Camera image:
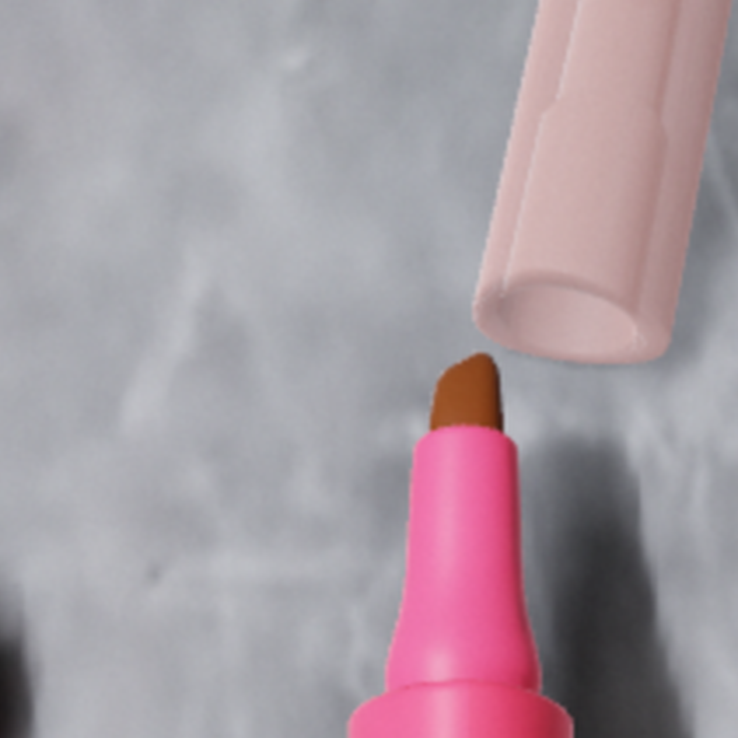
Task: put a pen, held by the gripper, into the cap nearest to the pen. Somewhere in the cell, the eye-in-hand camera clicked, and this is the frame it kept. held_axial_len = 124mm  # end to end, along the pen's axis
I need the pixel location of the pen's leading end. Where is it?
(473,351)
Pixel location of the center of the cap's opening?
(566,323)
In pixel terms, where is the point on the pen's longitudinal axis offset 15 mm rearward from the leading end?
(471,552)
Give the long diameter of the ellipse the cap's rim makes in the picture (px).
137
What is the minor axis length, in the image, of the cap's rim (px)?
60
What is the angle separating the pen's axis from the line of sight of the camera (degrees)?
62
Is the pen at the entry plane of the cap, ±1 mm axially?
no
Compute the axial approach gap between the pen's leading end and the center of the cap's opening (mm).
7.6
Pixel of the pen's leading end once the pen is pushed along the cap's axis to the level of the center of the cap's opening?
(494,250)
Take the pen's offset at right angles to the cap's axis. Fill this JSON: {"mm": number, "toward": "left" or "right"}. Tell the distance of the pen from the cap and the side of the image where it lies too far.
{"mm": 6.3, "toward": "left"}
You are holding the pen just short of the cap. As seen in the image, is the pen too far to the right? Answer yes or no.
No
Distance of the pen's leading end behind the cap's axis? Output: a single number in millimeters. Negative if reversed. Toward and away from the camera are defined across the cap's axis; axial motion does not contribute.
-9.1
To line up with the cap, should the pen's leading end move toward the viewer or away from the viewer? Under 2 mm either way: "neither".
away
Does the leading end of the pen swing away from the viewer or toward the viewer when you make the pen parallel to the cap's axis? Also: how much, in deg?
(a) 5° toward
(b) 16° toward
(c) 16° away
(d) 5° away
a
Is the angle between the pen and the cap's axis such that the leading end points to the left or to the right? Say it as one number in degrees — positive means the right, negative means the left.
-10
